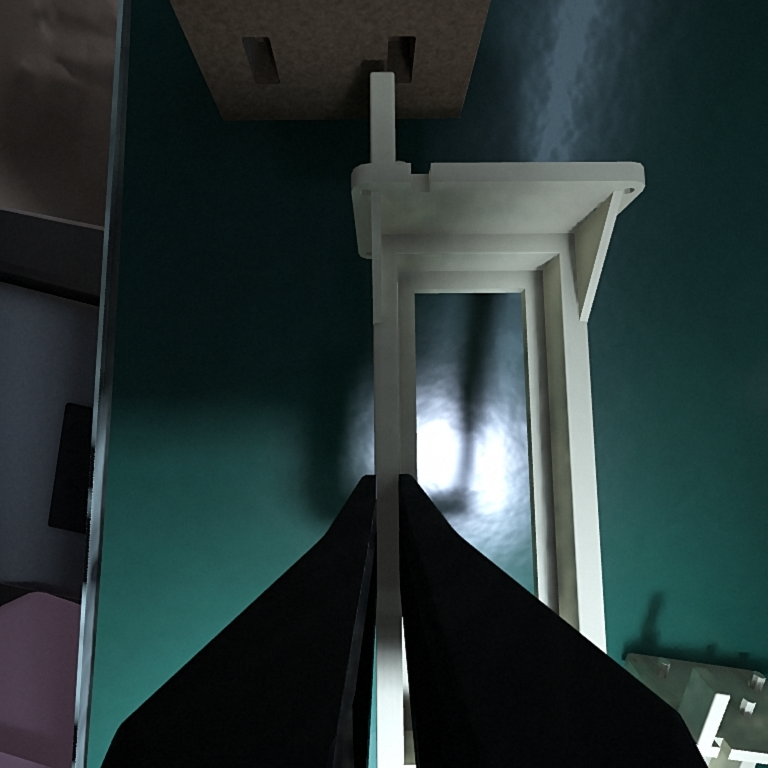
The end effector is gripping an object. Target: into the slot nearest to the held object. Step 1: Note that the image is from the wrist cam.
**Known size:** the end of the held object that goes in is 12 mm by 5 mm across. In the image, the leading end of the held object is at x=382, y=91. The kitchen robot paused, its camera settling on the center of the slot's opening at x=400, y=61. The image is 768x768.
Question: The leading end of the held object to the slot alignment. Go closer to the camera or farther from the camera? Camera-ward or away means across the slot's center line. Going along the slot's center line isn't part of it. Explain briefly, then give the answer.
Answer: Leading end at x=382, y=91, slot at x=400, y=61
Gap along the axis ≈ 5.7 mm
Pushed straight in, it lands at x=381, y=67
Its miss has a component of 5.4 px farther from the camera
Scale that way ≈ 3.64 px/mm
Offset = 5.4 / 3.64 = 1.5 mm
=> Closer
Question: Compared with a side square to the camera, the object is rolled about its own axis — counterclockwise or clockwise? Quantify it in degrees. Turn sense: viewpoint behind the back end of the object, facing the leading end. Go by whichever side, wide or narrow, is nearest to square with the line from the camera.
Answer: Clockwise, 1°
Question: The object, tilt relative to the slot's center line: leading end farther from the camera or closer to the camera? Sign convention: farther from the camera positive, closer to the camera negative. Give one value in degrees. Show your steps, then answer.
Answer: If it were straight, the object would be seen about 51° from end-on
It's seen about 52° from end-on
Its back end leans 52 - 51 = 1° farther from the camera, so its leading end points closer to the camera
=> -1
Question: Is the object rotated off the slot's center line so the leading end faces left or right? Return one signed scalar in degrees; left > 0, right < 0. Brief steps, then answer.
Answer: Leading end at x=382, y=91
50 mm back along its center line: x=384, y=318
If it were straight, that would be at x=389, y=317
The difference has a component of 5.0 px left
At about 4.94 px/mm, that's 5.0 / 4.94 = 1.0 mm
Its back end leans asin(1.0 / 50) = 1° that way, so its leading end points right
=> -1
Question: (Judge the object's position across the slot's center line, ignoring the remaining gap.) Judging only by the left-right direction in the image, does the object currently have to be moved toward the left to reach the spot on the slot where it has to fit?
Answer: No
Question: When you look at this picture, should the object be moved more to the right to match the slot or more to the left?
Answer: right
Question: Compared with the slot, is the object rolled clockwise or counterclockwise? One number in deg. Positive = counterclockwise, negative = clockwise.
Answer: +1
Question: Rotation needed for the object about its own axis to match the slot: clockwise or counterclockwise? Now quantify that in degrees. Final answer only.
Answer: Clockwise, 1°
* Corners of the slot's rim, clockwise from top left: x=388, y=36, x=416, y=36, x=411, y=83, x=386, y=83
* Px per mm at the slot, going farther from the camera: 3.7
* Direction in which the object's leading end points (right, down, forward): [-0.01, -0.99, 0.12]
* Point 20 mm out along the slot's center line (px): x=403, y=147
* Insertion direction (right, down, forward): [-0.03, -0.99, 0.13]
